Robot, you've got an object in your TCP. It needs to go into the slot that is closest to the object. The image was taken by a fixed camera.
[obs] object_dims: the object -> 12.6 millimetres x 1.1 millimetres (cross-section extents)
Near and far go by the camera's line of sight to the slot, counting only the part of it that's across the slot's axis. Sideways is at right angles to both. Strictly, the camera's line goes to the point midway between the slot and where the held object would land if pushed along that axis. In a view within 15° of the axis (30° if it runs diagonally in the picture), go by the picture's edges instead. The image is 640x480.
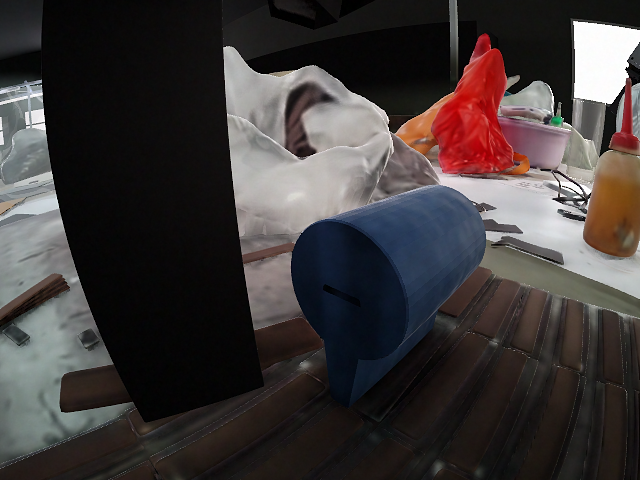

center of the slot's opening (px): [341, 294]
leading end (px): [313, 329]
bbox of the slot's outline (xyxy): [322, 284, 360, 306]
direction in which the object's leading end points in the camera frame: [0.87, -0.17, 0.46]
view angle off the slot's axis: 49°
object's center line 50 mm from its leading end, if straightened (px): [129, 430]
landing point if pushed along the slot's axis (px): [345, 309]
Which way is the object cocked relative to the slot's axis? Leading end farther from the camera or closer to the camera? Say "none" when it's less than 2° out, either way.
closer
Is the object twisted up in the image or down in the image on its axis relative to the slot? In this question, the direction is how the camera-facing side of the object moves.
down
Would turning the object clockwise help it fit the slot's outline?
No.
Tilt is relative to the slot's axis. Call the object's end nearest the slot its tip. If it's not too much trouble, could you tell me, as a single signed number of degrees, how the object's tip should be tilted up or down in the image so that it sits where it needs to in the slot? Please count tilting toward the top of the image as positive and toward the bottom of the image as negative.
+12°
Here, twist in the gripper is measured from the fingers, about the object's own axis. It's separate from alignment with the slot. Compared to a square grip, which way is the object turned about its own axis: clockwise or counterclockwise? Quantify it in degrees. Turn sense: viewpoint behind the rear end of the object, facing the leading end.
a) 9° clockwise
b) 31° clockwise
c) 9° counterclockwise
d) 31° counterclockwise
a
